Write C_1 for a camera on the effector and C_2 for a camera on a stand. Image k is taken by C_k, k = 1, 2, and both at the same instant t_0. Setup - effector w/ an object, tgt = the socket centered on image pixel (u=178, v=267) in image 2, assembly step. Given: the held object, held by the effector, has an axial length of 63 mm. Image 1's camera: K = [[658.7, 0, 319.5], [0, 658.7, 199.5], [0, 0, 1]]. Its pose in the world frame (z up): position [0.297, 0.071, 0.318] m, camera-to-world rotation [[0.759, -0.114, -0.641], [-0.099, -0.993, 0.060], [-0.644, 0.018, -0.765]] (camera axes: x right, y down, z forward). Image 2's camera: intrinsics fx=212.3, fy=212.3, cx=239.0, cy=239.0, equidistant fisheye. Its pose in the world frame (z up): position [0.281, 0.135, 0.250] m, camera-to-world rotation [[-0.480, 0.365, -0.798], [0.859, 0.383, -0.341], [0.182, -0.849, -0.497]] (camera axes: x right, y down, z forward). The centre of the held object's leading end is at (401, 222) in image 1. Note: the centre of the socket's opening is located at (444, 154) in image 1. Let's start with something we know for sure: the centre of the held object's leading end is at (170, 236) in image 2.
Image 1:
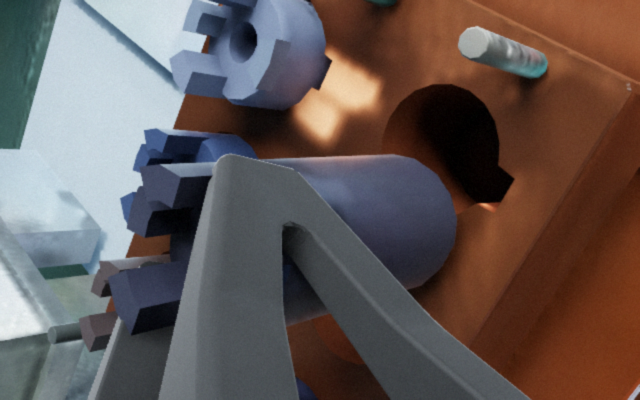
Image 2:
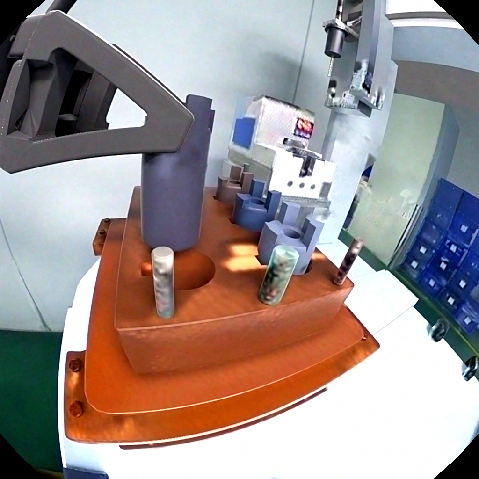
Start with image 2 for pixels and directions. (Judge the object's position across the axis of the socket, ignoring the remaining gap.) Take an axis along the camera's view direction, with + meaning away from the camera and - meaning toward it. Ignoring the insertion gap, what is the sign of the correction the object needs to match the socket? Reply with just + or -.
-
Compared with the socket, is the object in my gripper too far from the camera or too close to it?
It's too far from the camera.
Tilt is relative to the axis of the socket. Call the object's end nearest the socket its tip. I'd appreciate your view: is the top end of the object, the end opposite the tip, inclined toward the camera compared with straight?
No
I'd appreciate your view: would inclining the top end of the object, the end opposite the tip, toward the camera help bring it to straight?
Yes
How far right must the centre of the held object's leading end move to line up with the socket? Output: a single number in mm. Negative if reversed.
3.7
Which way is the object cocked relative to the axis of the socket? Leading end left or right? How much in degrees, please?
0°
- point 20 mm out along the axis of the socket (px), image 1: (393, 150)
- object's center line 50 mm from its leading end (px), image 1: (222, 252)
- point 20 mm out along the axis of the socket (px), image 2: (179, 227)
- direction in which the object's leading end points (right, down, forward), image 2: [-0.16, 0.88, 0.44]
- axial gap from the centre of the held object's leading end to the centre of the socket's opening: 5.9 mm
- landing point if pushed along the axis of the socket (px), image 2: (170, 246)
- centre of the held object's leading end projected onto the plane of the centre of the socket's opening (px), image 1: (415, 221)
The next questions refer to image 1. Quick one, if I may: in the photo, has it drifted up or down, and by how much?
Down, 14.8 mm
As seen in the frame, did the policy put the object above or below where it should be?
Below
